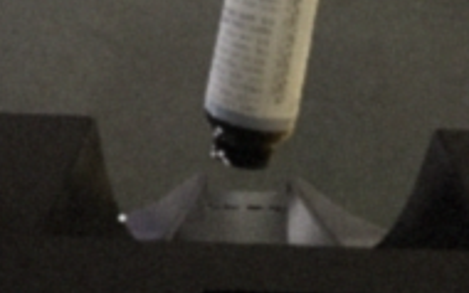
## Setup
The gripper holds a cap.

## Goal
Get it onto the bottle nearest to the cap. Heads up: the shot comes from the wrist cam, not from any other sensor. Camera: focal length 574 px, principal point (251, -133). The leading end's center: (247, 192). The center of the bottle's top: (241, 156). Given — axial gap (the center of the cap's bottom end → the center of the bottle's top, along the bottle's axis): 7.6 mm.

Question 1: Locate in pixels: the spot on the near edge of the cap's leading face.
(245, 191)
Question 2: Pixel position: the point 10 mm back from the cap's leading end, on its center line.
(245, 239)
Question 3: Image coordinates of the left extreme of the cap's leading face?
(205, 190)
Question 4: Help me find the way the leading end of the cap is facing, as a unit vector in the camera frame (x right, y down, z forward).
[0.04, -0.86, 0.51]
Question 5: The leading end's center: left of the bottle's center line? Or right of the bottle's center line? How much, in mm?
right, 3 mm
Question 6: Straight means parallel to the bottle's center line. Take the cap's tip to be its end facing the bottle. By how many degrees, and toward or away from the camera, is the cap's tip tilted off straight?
23 degrees, away from the camera.
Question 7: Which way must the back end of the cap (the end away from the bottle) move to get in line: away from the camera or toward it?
Away from the camera
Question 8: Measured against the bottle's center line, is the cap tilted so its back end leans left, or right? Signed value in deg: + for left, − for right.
-10
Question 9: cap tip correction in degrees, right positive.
10
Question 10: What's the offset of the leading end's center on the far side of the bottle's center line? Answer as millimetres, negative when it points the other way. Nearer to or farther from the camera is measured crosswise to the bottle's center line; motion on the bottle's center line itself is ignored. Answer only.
-2
